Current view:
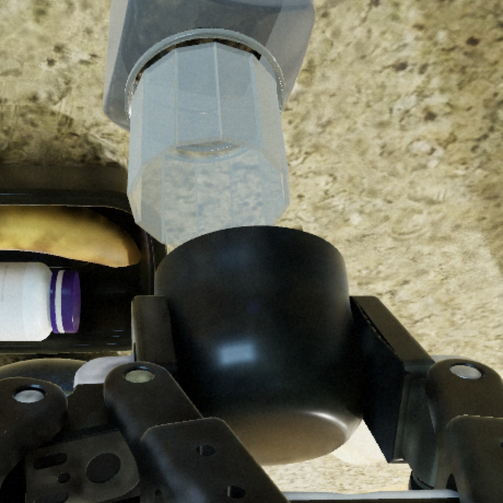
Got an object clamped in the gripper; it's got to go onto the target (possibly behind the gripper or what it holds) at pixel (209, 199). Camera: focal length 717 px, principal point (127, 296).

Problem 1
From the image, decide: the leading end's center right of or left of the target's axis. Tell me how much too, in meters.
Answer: 0.008 m right
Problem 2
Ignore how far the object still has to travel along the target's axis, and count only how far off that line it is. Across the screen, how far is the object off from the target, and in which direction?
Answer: 8 mm to the right
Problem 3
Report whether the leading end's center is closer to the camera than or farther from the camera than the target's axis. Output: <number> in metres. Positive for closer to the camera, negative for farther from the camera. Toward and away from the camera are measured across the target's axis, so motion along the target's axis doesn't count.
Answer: -0.011
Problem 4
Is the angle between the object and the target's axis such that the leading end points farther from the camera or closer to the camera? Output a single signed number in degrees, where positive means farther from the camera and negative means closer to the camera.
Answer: -7
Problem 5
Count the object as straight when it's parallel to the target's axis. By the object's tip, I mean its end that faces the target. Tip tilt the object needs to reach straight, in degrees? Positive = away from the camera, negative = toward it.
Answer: +7°
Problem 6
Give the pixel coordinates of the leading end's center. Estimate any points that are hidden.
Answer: (248, 280)
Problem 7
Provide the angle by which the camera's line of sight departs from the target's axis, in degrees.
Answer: 46
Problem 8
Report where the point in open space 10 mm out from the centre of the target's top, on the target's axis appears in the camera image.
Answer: (210, 229)
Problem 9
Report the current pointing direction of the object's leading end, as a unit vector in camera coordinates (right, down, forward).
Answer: [0.02, -0.87, 0.49]
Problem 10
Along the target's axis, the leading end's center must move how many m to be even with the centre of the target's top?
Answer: 0.017 m
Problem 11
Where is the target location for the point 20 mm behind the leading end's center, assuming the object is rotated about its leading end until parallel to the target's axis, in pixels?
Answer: (254, 348)
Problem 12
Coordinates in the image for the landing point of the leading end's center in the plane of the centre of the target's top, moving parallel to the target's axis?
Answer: (243, 227)
